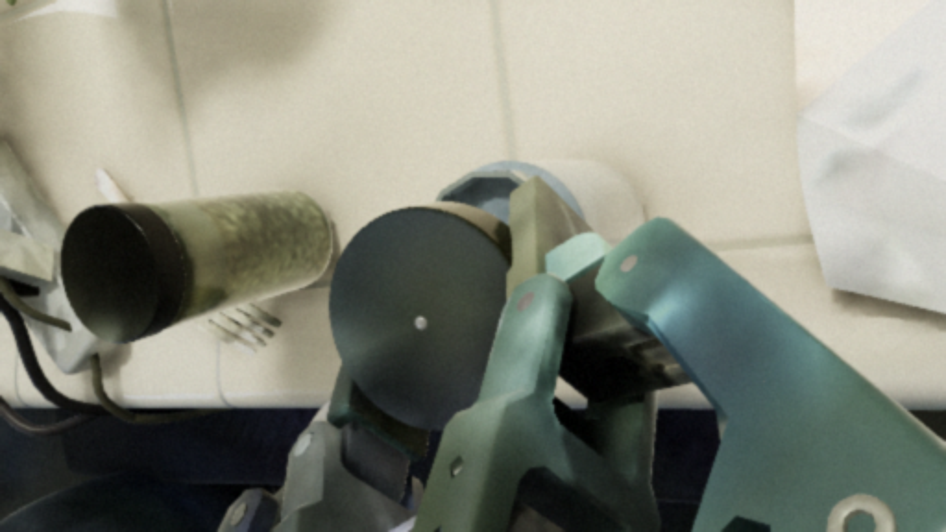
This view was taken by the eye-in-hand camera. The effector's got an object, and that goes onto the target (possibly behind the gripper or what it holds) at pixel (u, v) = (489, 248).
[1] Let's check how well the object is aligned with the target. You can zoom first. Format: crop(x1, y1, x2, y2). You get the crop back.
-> crop(310, 80, 700, 470)
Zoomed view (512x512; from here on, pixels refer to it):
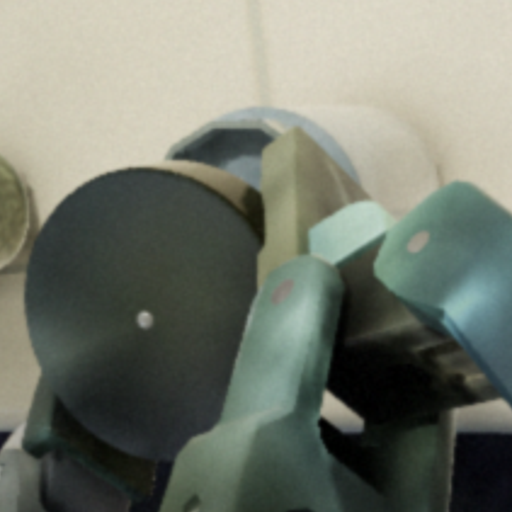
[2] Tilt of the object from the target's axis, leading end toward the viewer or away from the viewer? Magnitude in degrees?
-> Toward, 1 degree
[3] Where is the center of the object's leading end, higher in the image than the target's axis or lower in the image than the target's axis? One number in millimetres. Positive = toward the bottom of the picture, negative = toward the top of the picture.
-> 9.6
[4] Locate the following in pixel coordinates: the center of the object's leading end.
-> [183, 301]
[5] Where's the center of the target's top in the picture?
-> [235, 222]
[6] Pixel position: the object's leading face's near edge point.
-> [308, 258]
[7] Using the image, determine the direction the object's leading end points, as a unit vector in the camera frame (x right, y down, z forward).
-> [0.42, -0.17, 0.89]
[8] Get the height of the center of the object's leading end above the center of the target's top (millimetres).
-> 28.6 mm
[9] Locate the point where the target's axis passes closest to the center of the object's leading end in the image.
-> [163, 243]
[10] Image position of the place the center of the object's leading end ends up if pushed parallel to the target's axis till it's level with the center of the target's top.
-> [253, 271]
